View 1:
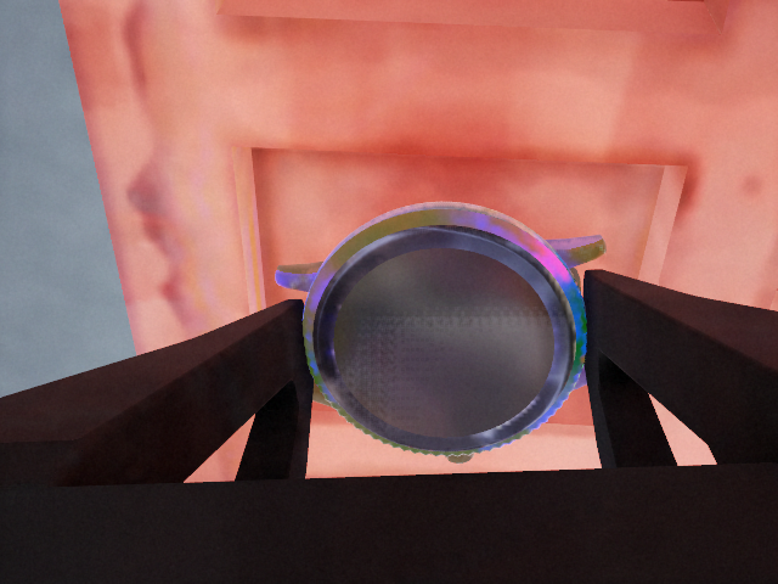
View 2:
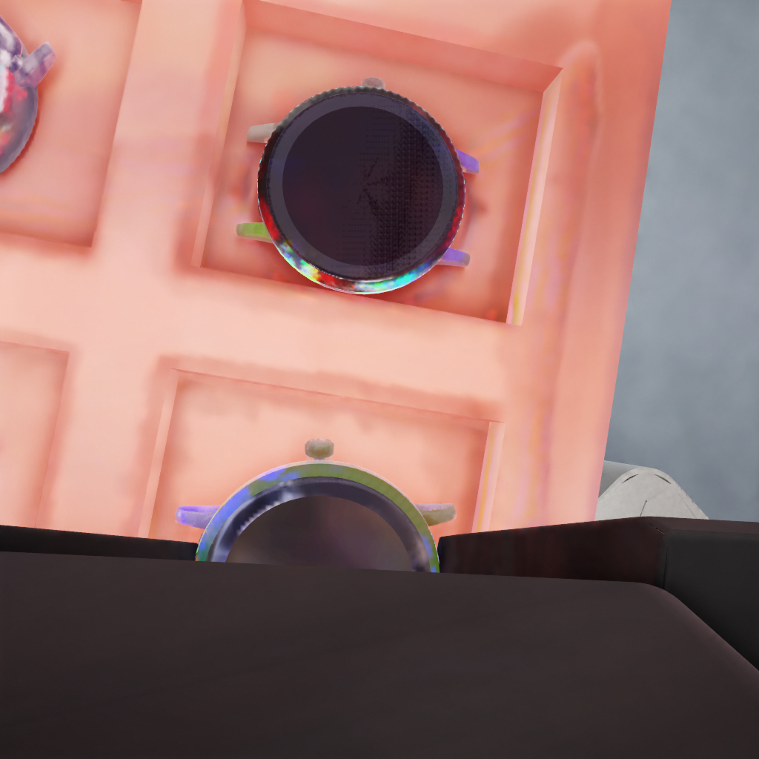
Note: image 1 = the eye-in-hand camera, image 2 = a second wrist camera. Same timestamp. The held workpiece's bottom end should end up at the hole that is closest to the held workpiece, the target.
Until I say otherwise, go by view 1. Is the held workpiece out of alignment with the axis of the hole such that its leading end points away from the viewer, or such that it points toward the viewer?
away
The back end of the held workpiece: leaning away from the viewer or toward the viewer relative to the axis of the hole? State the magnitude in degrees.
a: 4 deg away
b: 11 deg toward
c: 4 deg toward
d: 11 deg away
b
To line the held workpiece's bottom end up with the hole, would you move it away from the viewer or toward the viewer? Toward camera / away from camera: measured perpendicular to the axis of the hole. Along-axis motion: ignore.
away
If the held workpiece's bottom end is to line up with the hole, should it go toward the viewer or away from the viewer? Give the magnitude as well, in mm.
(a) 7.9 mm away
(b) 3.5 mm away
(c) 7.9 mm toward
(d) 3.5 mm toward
b
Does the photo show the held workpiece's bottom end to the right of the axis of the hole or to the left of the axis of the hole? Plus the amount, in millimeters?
0.2 mm left
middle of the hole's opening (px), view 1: (446, 301)
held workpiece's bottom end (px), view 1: (444, 312)
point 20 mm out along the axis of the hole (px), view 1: (442, 385)
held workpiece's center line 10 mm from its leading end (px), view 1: (443, 344)
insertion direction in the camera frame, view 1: [0.08, -0.62, 0.78]
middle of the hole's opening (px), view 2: (318, 536)
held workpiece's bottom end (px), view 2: (317, 562)
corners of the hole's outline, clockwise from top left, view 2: (167, 364), (506, 421), (464, 702), (113, 661)
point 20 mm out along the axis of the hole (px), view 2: (322, 557)
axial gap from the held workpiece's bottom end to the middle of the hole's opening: 6.9 mm
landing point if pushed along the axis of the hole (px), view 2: (316, 554)
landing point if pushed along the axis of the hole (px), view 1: (445, 285)
